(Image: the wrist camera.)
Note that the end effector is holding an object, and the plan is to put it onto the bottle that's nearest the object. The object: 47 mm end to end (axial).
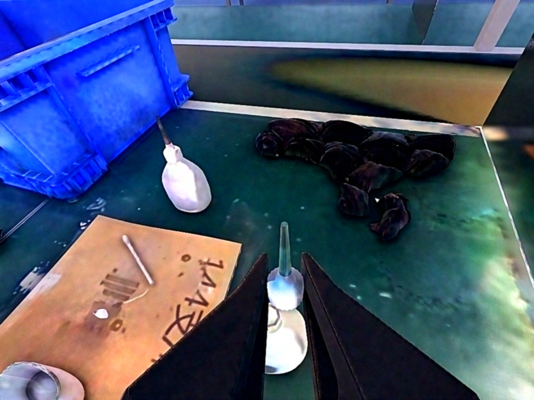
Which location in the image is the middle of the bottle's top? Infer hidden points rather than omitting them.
[269, 315]

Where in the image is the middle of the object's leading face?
[285, 292]

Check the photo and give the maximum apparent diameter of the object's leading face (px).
37 px

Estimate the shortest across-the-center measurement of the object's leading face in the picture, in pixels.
34 px

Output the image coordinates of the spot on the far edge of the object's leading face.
[283, 276]

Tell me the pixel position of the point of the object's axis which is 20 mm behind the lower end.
[285, 268]

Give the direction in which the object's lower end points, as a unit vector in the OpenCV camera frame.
[0.06, 0.73, 0.68]

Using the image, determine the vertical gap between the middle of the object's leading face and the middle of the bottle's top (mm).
33.6 mm

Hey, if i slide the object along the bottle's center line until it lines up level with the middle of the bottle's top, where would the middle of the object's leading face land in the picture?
[286, 316]

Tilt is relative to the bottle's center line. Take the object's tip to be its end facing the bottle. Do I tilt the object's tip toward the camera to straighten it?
No.

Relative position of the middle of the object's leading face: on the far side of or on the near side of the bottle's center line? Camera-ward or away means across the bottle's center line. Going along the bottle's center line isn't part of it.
near side
